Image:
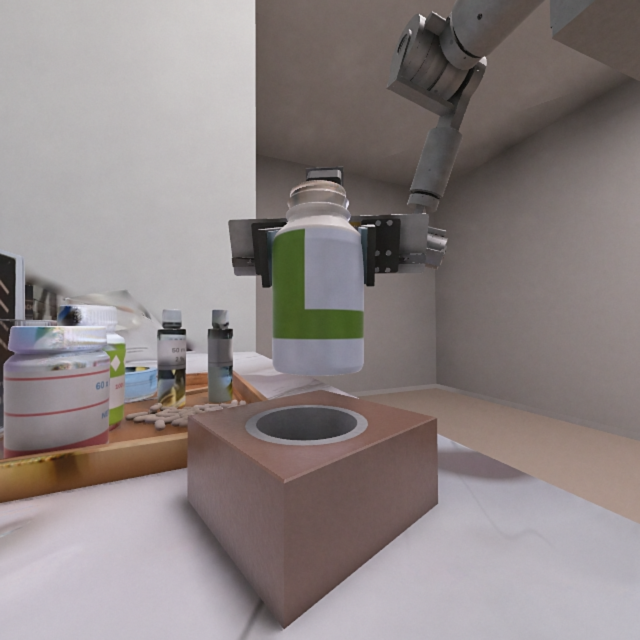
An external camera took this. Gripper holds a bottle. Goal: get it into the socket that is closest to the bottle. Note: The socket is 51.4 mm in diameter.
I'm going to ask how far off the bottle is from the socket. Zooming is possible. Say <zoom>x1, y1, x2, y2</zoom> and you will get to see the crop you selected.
<zoom>70, 150, 450, 530</zoom>
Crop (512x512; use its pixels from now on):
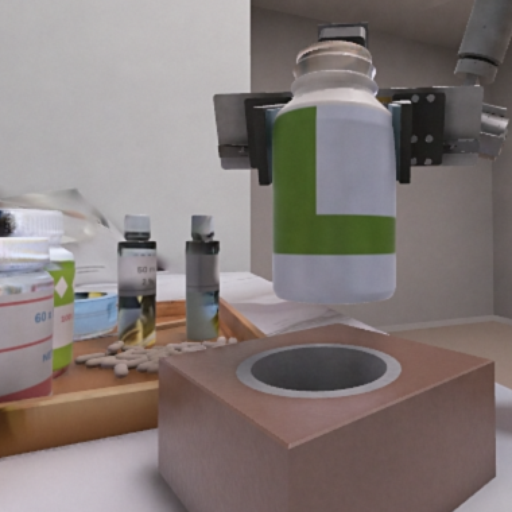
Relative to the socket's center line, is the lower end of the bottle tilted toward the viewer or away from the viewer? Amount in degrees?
0°
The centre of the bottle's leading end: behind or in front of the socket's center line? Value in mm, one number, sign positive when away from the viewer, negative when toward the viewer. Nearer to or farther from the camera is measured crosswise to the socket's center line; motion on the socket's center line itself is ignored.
7.9
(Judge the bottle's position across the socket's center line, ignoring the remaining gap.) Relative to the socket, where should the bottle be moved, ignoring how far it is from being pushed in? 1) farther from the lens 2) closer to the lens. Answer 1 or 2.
2
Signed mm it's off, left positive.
-5.9 mm
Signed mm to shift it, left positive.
5.9 mm
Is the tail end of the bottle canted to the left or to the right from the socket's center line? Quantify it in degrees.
0°
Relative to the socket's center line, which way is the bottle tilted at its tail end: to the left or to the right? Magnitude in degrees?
0°
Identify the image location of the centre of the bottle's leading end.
x=334, y=295
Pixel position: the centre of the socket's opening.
x=319, y=365
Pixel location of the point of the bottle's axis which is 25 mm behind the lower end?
x=334, y=233
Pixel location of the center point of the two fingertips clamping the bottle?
x=332, y=145
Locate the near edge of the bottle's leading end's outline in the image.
x=335, y=305
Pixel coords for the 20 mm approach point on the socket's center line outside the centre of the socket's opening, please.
x=319, y=312
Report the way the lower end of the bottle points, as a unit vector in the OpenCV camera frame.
[0.00, 1.00, -0.03]
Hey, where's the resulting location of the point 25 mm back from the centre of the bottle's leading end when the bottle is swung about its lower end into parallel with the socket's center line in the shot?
x=333, y=233
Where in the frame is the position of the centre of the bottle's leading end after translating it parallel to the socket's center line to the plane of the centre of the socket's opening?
x=334, y=358
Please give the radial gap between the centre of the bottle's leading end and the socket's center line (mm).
9.8
